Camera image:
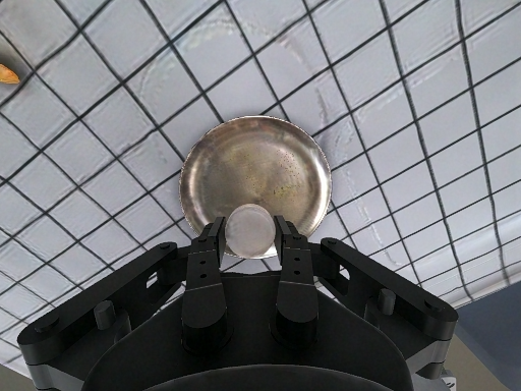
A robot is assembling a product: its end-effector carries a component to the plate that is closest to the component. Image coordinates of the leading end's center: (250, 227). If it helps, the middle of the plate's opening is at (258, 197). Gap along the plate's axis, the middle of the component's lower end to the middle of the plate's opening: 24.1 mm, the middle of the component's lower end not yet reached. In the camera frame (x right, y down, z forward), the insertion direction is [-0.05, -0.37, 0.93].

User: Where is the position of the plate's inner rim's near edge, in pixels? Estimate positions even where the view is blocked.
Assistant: (255, 118)
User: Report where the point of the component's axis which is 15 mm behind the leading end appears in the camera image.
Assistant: (250, 232)
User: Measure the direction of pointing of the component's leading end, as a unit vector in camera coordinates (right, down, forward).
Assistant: [-0.05, -0.10, 0.99]
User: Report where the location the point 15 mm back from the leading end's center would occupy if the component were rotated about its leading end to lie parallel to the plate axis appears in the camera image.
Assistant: (250, 237)
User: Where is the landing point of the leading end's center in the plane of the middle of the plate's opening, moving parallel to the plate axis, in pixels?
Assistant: (250, 213)
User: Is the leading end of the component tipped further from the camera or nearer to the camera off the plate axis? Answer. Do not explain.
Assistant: further
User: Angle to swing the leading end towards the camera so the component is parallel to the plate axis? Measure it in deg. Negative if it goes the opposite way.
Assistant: 16
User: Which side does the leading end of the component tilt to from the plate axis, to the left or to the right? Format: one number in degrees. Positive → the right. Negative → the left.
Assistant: -1
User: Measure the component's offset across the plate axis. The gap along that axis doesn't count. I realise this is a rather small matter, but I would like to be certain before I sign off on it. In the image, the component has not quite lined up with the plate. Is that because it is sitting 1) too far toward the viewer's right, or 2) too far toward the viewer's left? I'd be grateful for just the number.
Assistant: 2
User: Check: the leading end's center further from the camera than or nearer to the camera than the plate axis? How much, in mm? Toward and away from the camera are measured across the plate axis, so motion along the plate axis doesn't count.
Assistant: further, 16.4 mm
